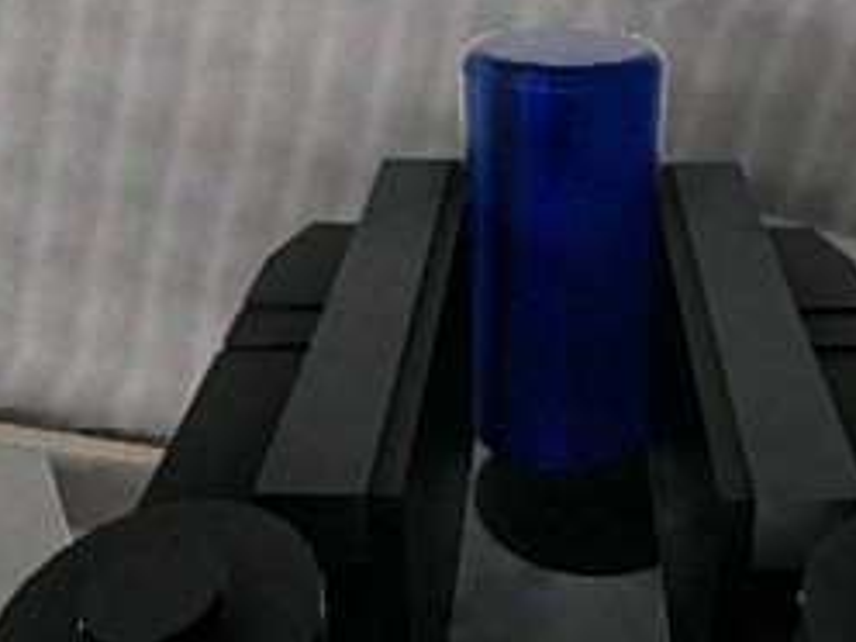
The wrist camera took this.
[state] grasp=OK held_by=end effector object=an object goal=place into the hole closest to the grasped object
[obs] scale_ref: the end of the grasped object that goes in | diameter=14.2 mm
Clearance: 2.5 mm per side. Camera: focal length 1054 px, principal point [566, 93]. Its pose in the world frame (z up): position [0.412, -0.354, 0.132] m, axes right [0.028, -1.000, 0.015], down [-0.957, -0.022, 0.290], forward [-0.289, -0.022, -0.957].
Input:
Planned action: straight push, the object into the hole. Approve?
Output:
No. Move the object 2.9 mm right. Then push it straight in.
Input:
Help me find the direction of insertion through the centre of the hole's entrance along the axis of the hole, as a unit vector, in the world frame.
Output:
[-1.00, 0.00, 0.00]
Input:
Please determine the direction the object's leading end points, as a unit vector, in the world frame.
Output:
[-1.00, -0.01, 0.02]
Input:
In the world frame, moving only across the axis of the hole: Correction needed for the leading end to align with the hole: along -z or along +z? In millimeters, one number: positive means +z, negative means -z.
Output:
-0.3
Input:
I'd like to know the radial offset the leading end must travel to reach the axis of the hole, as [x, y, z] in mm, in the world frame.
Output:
[0.0, -2.9, -0.3]
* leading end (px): [558, 416]
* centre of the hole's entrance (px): [591, 490]
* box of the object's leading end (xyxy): [469, 369, 646, 471]
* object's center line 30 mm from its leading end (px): [563, 47]
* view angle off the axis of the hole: 53°
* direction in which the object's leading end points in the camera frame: [-0.01, 0.96, 0.27]
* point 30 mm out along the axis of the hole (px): [606, 143]
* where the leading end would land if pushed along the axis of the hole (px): [556, 492]
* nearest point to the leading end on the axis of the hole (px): [594, 415]
